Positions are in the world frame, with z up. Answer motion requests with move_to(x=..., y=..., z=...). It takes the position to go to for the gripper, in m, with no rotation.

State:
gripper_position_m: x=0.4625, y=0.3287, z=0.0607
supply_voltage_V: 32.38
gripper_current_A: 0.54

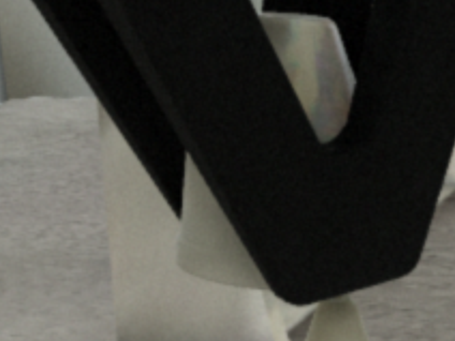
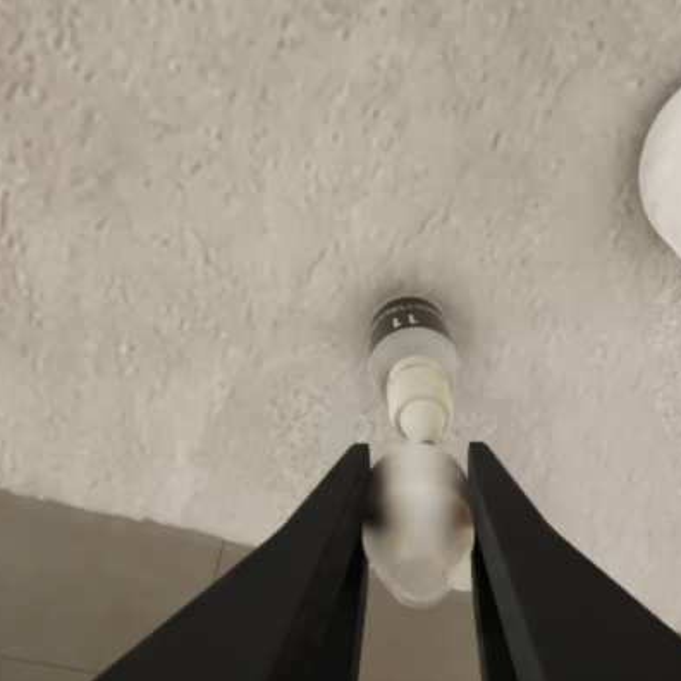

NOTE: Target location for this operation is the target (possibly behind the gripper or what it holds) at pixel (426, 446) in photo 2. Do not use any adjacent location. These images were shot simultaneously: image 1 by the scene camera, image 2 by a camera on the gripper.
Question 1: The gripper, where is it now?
x=0.4625, y=0.3287, z=0.0607
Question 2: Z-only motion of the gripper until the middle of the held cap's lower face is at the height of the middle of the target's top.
move_to(x=0.4625, y=0.3287, z=0.0569)
